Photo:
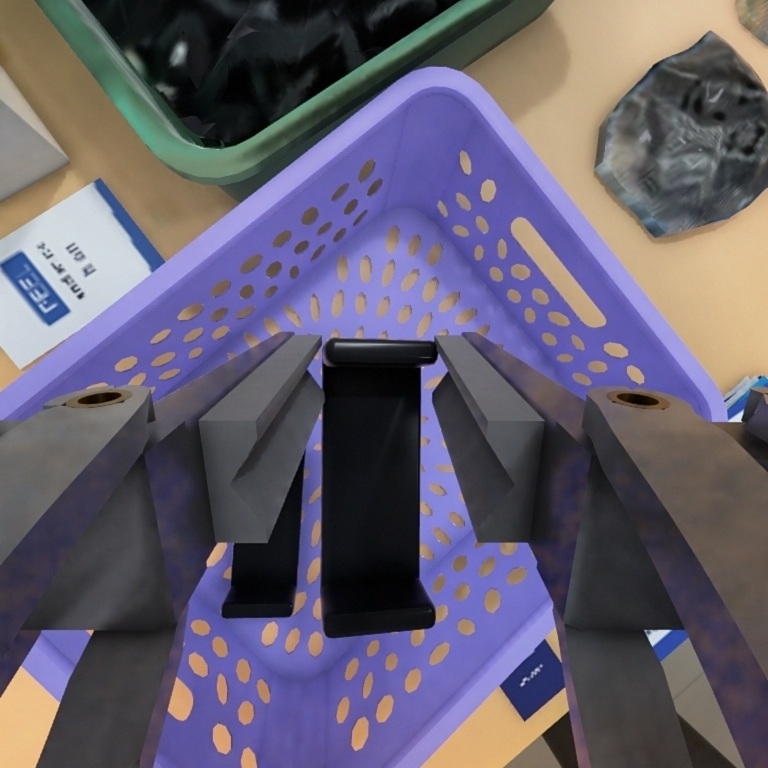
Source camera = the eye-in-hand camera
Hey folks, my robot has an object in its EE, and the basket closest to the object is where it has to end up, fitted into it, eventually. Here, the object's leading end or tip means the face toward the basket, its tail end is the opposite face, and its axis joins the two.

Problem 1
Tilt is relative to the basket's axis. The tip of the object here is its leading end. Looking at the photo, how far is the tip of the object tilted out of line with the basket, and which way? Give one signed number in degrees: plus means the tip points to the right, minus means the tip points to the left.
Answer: -2°
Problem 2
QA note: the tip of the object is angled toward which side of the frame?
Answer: Left
